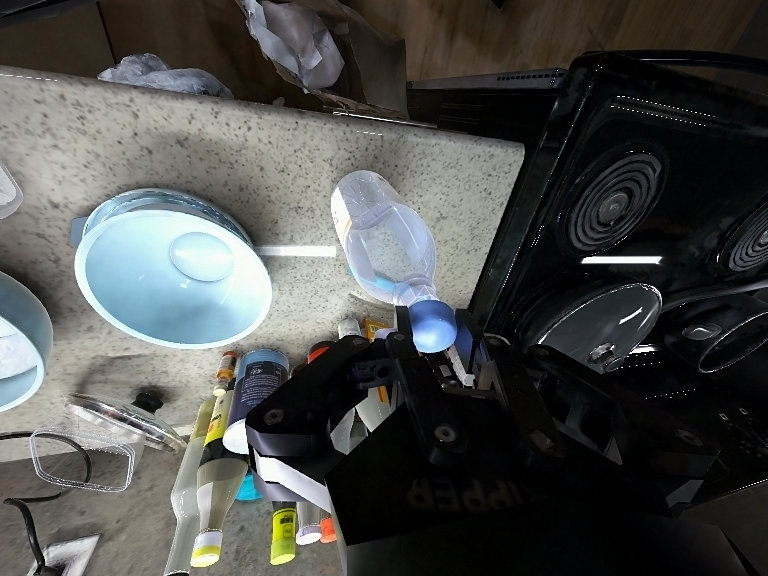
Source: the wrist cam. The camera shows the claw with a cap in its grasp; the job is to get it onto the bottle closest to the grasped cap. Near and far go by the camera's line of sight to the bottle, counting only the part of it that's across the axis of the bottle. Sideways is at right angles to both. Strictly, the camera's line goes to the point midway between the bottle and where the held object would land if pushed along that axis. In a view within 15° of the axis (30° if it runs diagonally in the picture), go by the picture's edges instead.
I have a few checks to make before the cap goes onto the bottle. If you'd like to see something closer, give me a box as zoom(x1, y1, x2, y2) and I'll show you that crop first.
zoom(400, 270, 500, 370)
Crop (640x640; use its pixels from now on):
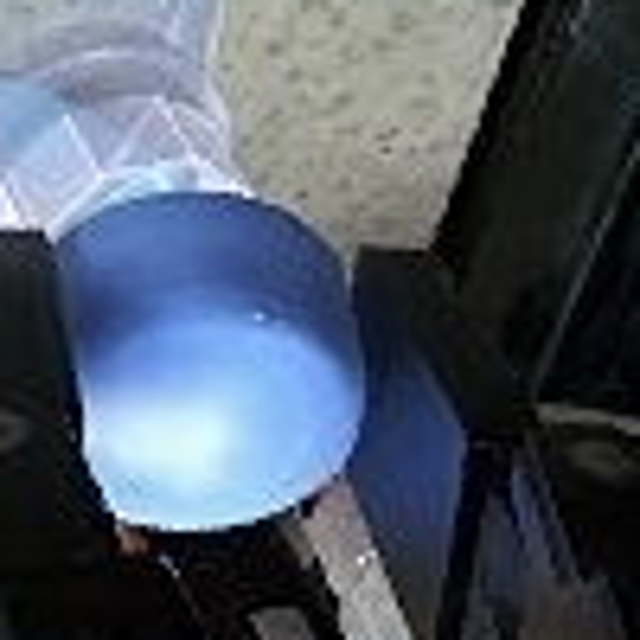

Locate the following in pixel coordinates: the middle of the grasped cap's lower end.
(182, 313)

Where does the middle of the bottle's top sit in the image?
(143, 257)

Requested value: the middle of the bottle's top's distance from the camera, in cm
19.1 cm

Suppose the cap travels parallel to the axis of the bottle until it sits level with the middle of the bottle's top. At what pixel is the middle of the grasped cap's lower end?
(139, 235)

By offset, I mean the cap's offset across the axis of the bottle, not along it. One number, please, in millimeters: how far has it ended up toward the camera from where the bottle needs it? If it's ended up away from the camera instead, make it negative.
+3 mm

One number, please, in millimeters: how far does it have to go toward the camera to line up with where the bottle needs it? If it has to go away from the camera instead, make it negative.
-3 mm

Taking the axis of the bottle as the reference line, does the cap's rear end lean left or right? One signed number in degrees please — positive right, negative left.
-14

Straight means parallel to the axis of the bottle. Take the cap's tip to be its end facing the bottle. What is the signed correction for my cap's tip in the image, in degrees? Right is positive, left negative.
-14°

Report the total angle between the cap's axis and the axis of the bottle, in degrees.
15 degrees
